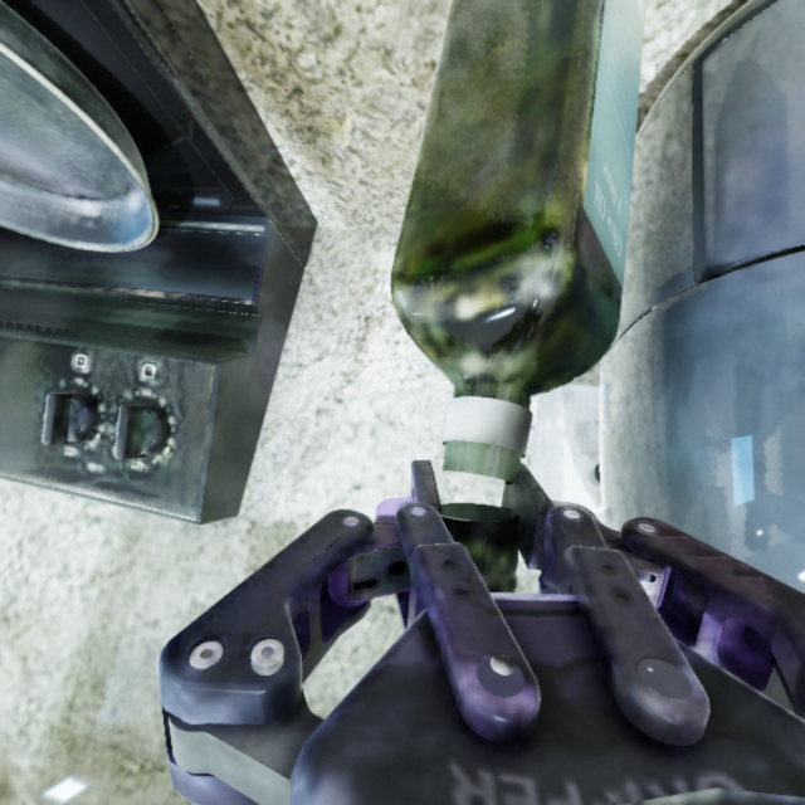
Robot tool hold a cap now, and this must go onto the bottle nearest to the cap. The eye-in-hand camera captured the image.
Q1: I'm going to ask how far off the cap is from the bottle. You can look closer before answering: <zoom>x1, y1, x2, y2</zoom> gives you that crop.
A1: <zoom>380, 440, 520, 580</zoom>
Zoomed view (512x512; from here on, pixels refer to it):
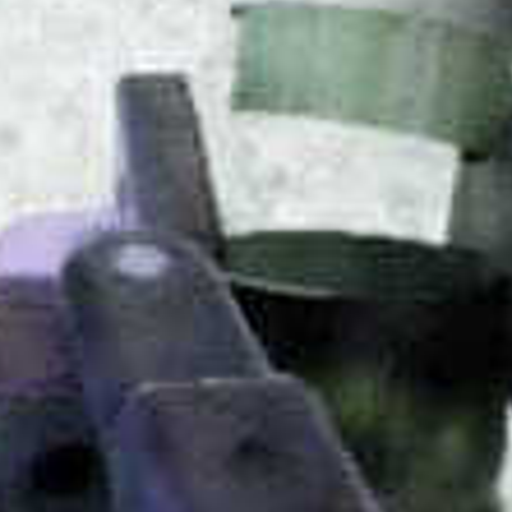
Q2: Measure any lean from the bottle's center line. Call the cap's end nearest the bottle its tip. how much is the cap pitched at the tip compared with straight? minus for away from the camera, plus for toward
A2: +13°
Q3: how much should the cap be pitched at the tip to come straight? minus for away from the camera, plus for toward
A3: -13°
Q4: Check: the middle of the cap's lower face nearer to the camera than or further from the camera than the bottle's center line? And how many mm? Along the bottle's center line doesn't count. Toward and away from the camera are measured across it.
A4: Hard to tell from this view: probably between 9 mm nearer and 12 mm further. A closer look or another angle would help.
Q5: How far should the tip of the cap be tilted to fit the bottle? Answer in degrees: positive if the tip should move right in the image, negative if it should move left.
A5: +7°
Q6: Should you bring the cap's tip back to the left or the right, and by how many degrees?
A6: The right, 7°
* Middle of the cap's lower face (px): (343, 260)
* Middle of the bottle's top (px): (363, 141)
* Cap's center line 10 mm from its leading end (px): (339, 368)
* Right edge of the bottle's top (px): (505, 166)
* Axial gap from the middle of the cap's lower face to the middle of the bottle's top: 12 mm
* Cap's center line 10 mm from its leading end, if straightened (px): (326, 369)
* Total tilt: 15°
